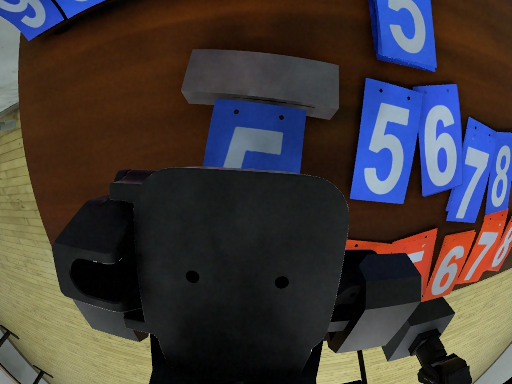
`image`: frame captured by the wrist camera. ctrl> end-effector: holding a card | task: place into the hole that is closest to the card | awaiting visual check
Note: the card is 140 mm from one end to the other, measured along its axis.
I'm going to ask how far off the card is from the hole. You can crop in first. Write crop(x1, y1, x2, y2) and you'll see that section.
crop(140, 20, 330, 210)
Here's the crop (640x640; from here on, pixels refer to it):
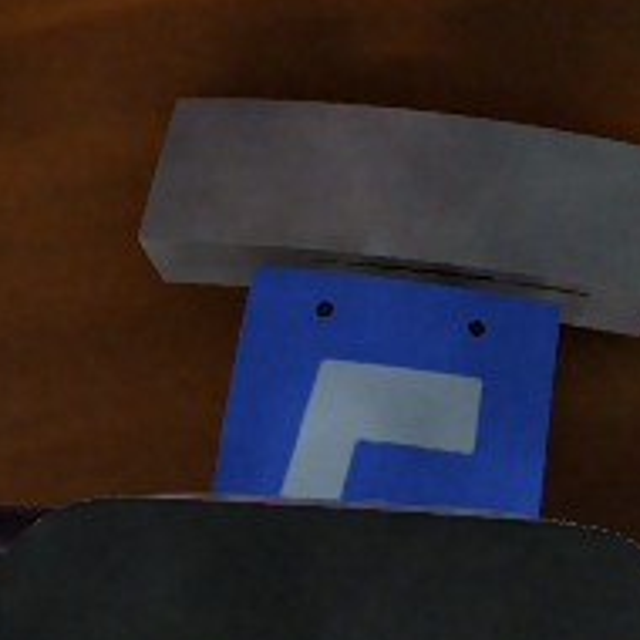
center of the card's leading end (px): [406, 277]
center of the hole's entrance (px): [439, 272]
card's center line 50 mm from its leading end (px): [383, 467]
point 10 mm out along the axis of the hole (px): [435, 307]
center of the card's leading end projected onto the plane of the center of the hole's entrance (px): [408, 263]

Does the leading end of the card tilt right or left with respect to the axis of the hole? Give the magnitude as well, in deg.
left, 1 deg
